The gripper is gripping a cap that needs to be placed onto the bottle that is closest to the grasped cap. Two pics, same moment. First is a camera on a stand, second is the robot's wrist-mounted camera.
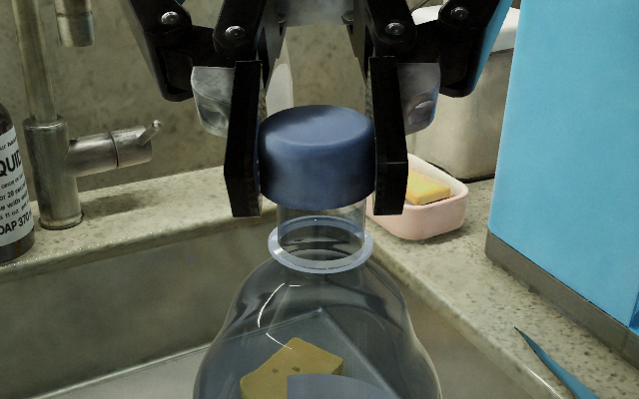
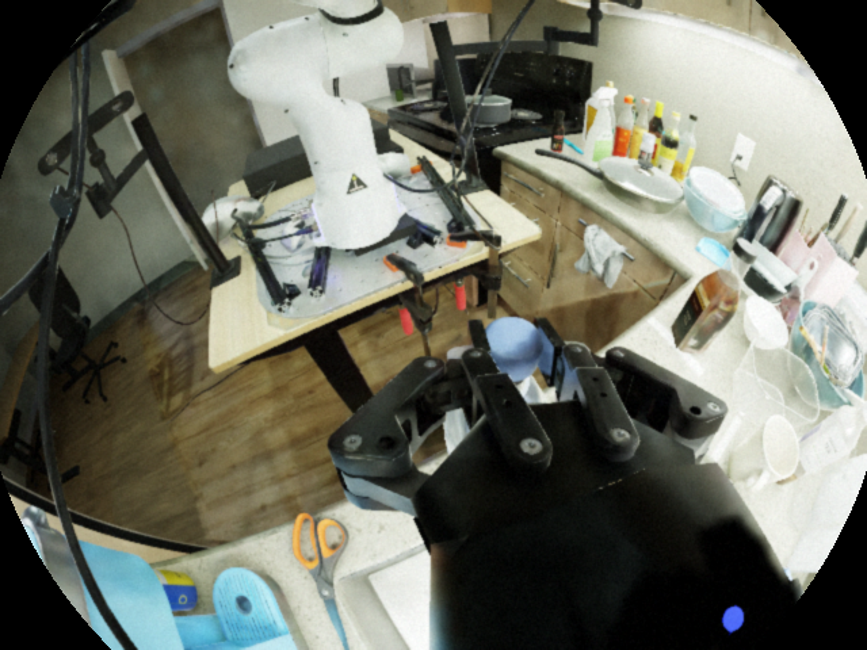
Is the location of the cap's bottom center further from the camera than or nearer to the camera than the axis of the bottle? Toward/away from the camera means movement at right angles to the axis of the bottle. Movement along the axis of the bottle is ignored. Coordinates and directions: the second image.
further
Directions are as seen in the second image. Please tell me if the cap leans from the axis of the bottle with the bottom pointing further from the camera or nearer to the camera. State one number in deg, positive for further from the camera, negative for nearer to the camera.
-3
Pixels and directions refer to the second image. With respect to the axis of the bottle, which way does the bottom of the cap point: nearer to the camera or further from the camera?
nearer
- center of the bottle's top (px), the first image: [320, 237]
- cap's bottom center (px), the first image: [317, 180]
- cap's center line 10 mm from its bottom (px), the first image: [316, 145]
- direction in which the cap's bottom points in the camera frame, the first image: [0.02, 0.87, 0.50]
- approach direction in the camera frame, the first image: [-0.02, 0.89, 0.45]
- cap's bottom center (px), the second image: [509, 356]
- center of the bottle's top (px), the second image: [504, 379]
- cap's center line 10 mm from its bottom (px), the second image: [511, 344]
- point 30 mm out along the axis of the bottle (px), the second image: [509, 350]
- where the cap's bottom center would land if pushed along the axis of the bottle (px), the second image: [506, 374]
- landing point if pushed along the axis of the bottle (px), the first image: [316, 243]
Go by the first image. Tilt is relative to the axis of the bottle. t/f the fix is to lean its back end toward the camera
false
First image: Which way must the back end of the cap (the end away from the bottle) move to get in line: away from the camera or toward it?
Away from the camera
